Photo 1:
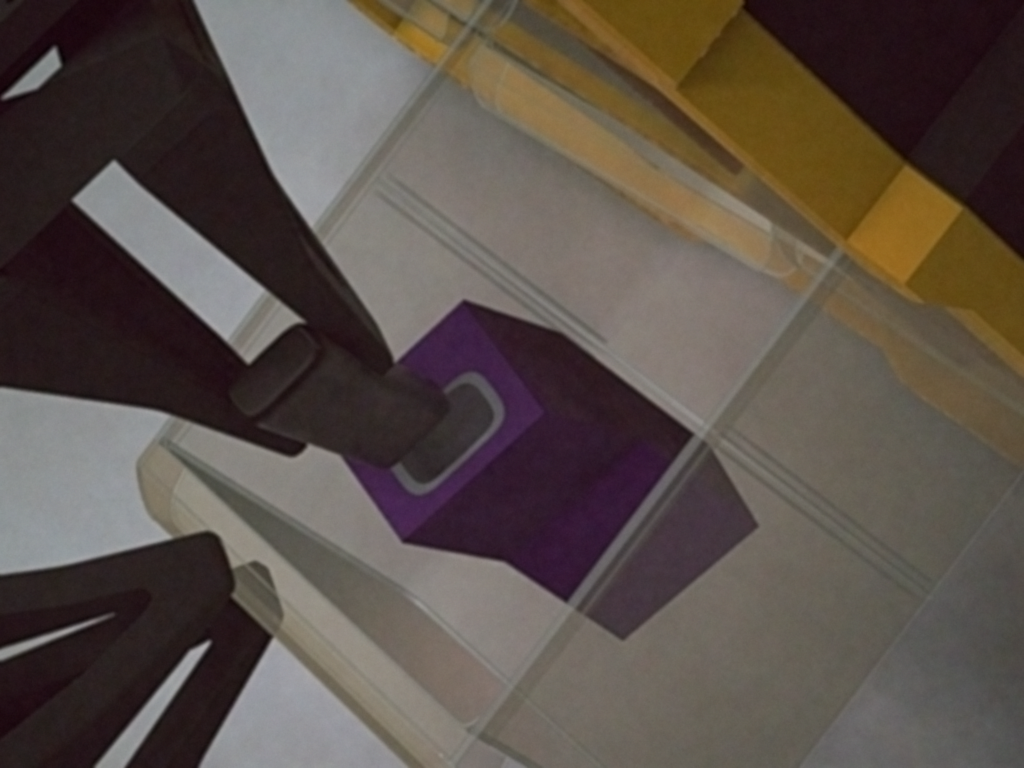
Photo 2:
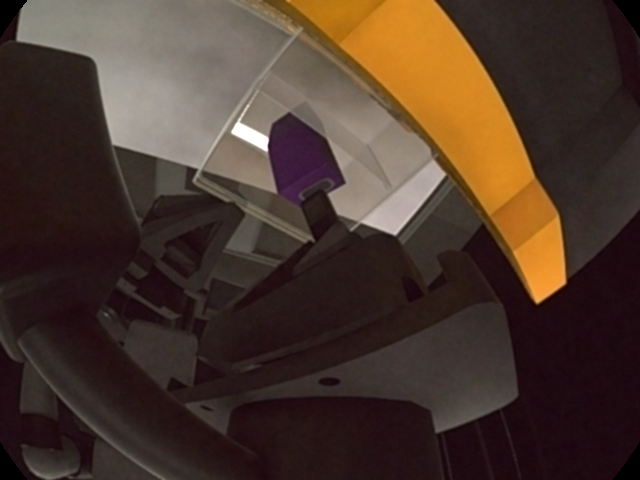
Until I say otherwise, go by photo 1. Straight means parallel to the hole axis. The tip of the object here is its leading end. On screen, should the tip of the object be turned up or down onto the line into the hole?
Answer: up

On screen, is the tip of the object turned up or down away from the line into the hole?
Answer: down

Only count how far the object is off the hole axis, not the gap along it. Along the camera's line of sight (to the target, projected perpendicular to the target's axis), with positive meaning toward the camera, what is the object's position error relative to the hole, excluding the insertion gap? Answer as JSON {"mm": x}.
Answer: {"mm": -4}

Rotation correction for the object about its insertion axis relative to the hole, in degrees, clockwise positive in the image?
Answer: +2

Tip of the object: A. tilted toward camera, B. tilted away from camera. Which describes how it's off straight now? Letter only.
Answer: B
